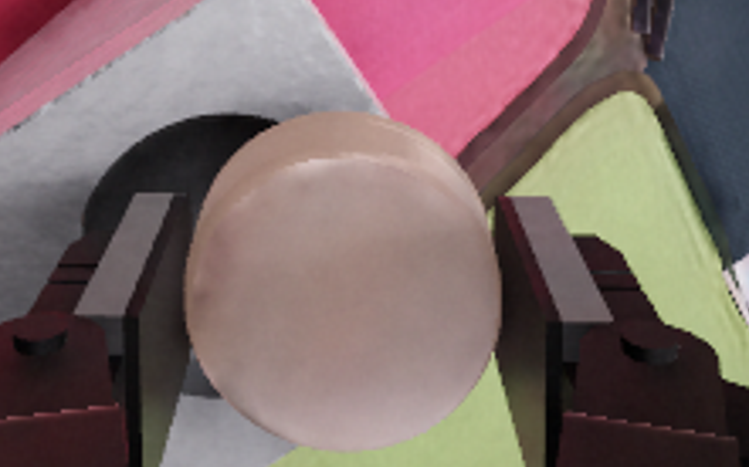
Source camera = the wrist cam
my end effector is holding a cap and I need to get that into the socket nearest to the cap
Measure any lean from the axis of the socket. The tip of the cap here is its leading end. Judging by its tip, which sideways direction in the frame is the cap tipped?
Right

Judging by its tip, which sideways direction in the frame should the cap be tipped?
Left

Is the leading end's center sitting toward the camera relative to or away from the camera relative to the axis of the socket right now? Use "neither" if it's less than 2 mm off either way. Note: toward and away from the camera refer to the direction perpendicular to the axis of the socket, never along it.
neither
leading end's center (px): (342, 252)
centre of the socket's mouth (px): (225, 257)
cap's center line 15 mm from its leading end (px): (341, 303)
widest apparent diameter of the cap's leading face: 297 px
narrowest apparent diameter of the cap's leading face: 281 px
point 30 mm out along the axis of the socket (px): (229, 366)
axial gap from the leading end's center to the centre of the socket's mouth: 5.3 mm
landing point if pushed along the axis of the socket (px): (338, 237)
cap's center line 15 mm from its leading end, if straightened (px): (356, 302)
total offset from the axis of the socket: 16.2 mm
